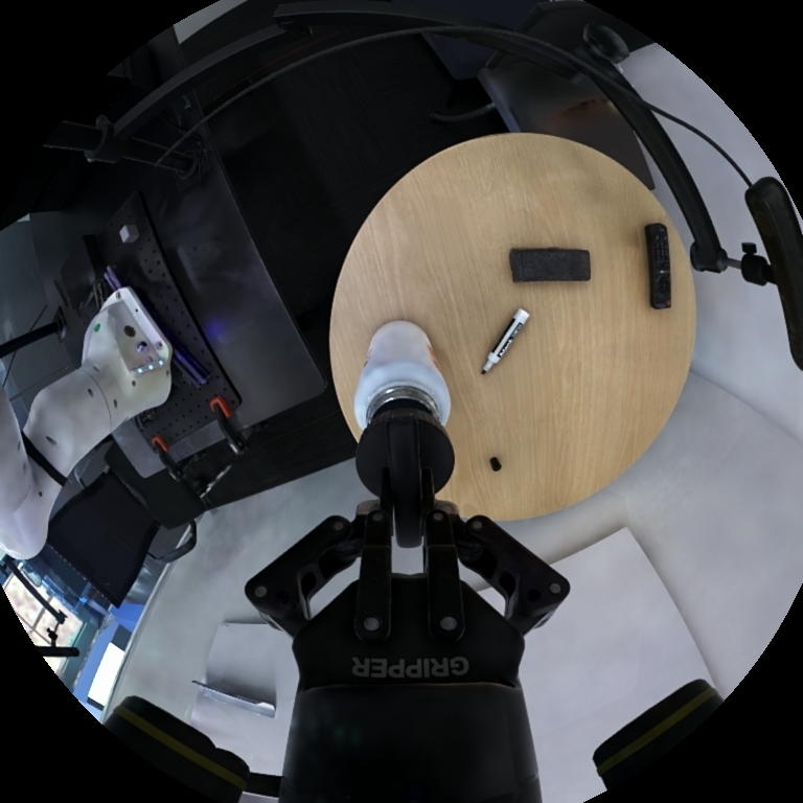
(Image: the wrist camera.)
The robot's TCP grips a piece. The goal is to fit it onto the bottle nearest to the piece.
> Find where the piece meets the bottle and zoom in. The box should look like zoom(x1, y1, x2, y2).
zoom(260, 370, 480, 590)
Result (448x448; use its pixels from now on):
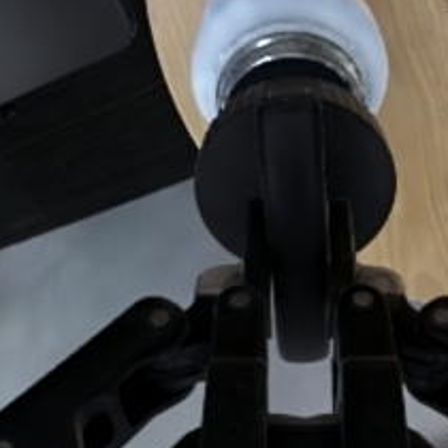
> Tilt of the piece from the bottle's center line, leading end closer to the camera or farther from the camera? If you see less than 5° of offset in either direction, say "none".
Farther
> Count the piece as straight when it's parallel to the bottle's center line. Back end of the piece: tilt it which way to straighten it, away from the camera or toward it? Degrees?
Away from the camera, 8.7°
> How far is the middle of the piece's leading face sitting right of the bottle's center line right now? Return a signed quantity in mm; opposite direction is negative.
1
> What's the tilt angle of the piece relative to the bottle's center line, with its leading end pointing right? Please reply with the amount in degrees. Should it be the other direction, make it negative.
0.0
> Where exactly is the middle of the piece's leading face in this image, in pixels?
x=294, y=163
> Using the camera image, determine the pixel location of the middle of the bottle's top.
x=291, y=118
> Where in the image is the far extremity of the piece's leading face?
x=297, y=241
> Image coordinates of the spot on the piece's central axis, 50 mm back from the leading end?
x=297, y=239
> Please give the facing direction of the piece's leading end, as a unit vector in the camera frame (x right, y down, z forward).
[-0.01, -0.30, 0.95]
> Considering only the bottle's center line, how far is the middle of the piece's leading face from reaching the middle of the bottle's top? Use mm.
31 mm
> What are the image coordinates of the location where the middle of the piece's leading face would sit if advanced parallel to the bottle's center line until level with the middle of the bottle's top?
x=292, y=119
